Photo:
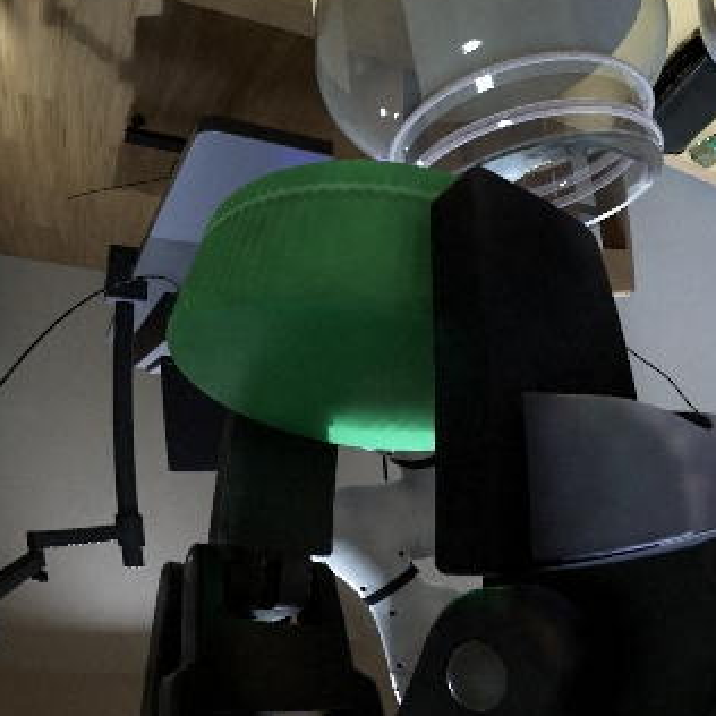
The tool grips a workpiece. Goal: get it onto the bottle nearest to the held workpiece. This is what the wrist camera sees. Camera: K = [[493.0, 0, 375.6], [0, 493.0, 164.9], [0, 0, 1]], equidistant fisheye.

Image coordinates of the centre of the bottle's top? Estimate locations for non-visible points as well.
[541, 202]
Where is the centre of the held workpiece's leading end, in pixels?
[379, 292]
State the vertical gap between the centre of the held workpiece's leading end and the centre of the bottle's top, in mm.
13.2 mm
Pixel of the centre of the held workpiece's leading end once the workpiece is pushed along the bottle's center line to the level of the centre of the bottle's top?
[370, 218]
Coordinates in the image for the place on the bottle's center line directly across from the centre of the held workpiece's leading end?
[558, 270]
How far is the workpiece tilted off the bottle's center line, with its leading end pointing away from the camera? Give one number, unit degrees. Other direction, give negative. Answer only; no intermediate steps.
+20.7
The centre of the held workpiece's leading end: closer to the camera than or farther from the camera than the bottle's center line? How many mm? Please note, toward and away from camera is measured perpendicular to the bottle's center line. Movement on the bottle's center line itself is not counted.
Closer, 8.5 mm
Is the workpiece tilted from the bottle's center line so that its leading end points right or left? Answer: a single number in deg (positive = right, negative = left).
+7.7
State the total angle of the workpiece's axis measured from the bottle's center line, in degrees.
22.0°
